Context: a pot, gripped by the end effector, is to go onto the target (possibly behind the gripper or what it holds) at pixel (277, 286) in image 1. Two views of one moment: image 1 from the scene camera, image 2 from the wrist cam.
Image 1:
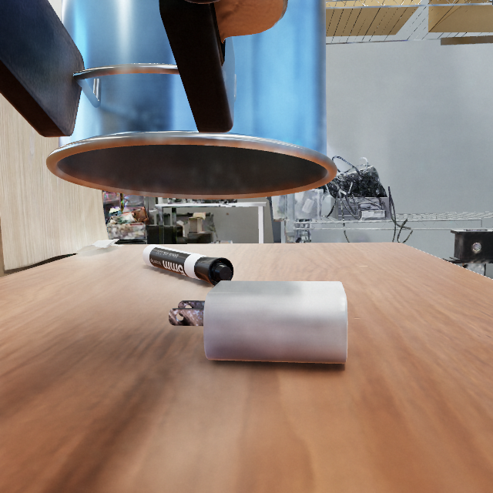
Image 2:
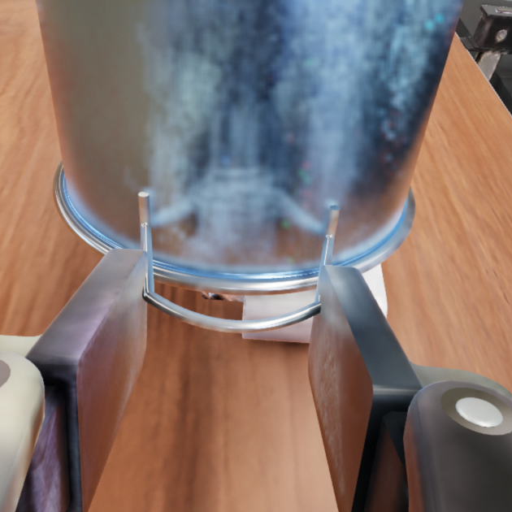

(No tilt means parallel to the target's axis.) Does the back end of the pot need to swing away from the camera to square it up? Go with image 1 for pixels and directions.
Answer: No
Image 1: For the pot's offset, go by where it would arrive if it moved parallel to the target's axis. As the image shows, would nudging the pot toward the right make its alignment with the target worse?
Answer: No
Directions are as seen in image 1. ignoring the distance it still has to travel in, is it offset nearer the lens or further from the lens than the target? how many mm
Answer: nearer the lens, 0.8 mm
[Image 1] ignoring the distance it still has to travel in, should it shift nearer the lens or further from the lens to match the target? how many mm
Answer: further from the lens, 0.8 mm
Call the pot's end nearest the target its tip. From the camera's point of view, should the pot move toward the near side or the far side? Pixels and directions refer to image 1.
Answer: Toward the far side.
